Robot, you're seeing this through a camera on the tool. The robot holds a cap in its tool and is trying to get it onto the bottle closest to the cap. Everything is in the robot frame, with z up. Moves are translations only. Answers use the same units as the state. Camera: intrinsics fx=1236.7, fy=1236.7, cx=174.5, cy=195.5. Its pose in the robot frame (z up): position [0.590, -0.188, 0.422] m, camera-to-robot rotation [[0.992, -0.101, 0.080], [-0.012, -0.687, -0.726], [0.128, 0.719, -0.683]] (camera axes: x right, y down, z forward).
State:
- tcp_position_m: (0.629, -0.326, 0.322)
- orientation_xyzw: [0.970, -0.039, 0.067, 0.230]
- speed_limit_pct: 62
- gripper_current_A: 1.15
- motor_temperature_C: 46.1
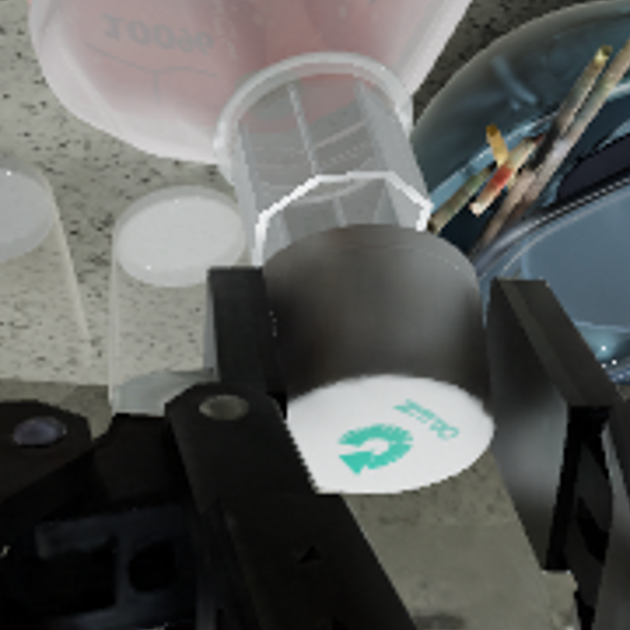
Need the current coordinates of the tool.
(0.629, -0.326, 0.322)
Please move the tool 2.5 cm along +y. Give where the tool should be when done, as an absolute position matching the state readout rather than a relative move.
(0.629, -0.301, 0.322)
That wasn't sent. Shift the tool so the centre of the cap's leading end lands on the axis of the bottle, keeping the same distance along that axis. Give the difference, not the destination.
(0.000, 0.000, 0.000)
